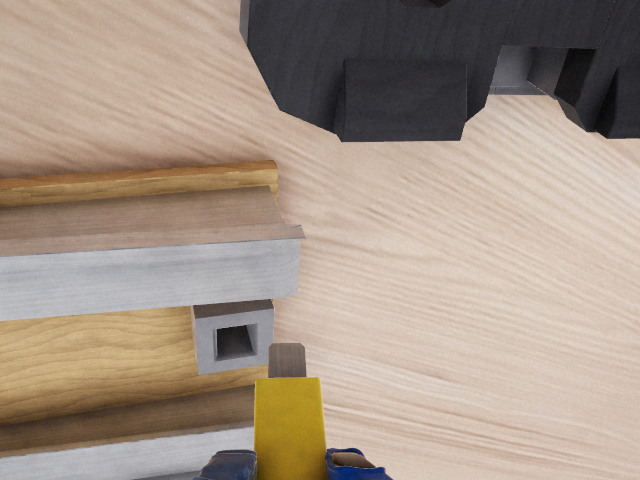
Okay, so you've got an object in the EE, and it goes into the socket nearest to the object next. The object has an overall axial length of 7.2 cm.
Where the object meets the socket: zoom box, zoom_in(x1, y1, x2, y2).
zoom_in(110, 220, 370, 480)
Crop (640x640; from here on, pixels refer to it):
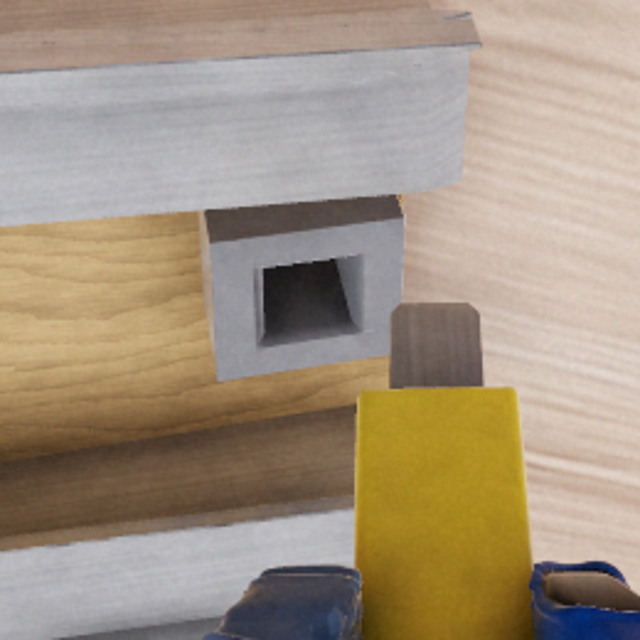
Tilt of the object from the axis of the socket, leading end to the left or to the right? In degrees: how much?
11.9 degrees right
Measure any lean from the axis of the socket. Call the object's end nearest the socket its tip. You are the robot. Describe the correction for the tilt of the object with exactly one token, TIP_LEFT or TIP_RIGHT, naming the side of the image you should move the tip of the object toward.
TIP_LEFT
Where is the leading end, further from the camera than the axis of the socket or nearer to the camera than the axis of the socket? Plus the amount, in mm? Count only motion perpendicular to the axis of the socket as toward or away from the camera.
6 mm nearer
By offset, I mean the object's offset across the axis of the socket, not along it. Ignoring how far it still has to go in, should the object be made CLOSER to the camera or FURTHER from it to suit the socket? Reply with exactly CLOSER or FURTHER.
FURTHER
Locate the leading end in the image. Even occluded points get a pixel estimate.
[433, 326]
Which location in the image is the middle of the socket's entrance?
[309, 301]
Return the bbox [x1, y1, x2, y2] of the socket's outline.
[256, 256, 360, 345]
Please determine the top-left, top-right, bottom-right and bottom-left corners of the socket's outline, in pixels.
[256, 271], [360, 256], [359, 330], [259, 345]
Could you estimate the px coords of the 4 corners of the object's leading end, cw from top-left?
[393, 299], [473, 298], [471, 353], [393, 354]
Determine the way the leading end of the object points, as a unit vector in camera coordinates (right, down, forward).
[-0.07, -0.59, 0.80]
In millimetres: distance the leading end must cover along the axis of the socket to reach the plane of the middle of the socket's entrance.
18 mm
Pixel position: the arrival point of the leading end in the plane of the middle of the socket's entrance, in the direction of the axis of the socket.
[405, 240]
